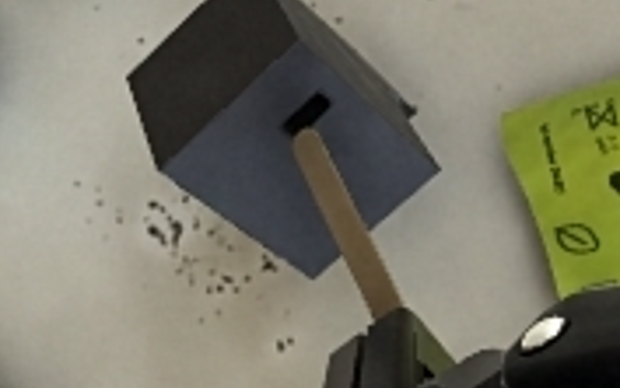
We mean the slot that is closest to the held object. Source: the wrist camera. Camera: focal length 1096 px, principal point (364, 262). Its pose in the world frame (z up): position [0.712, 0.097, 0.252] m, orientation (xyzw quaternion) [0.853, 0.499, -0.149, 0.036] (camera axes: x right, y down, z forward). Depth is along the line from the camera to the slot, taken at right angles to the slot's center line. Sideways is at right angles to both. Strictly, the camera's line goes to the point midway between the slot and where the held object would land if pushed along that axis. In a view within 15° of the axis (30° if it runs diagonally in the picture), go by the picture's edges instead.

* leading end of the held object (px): (300, 133)
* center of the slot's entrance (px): (307, 115)
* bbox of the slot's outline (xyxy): [282, 92, 330, 137]
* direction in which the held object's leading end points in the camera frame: [-0.36, -0.74, 0.57]
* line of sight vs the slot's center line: 37°
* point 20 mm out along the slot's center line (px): (341, 180)
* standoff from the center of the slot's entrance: 1.2 mm
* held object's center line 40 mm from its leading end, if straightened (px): (374, 277)
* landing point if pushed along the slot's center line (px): (298, 130)

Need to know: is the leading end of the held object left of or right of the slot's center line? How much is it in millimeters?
left, 2.5 mm

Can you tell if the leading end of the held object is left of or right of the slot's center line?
left

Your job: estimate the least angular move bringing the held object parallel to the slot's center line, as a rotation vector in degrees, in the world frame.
[-1, -10, 3]

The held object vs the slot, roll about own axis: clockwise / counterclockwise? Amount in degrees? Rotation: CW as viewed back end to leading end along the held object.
Hard to tell from this view: somewhere between 16° clockwise and 14° counterclockwise. A closer look or another angle would help.

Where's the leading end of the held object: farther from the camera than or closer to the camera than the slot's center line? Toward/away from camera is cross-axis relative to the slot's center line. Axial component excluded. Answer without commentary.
farther

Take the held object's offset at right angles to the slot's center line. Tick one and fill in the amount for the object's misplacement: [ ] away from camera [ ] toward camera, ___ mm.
Away from camera, 2.0 mm

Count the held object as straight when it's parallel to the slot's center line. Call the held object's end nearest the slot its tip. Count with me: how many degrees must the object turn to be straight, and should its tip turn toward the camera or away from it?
10 degrees, away from the camera.

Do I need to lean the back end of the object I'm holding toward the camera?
Yes.

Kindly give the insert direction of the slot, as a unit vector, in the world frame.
[-0.84, -0.10, -0.53]

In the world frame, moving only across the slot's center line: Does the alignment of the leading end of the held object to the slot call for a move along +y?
yes
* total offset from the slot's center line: 3.2 mm
